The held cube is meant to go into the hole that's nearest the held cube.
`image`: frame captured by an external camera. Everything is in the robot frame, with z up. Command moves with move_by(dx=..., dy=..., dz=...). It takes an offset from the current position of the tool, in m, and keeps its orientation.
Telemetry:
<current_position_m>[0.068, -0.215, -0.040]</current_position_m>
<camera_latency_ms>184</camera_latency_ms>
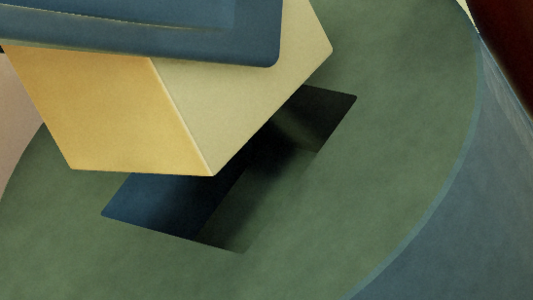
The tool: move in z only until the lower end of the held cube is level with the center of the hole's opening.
move_by(dx=0.000, dy=0.000, dz=-0.011)
